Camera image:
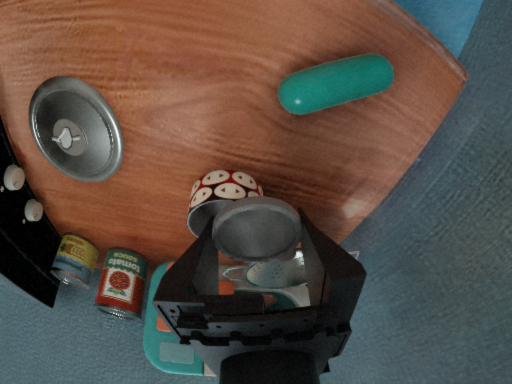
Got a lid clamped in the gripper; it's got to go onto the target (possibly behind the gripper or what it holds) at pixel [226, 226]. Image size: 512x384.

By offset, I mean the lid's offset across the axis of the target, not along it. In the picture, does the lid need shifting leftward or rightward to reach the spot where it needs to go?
It needs shifting leftward.
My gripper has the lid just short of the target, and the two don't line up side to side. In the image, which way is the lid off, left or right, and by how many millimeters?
Right, 23.6 mm
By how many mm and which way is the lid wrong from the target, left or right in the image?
23.6 mm right
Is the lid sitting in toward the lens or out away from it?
in
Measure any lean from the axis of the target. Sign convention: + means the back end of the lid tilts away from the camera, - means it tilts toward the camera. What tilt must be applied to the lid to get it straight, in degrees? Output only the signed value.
+7
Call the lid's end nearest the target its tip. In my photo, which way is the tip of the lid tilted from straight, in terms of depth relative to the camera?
Away from the camera
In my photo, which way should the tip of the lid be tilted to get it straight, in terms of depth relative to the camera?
Toward the camera
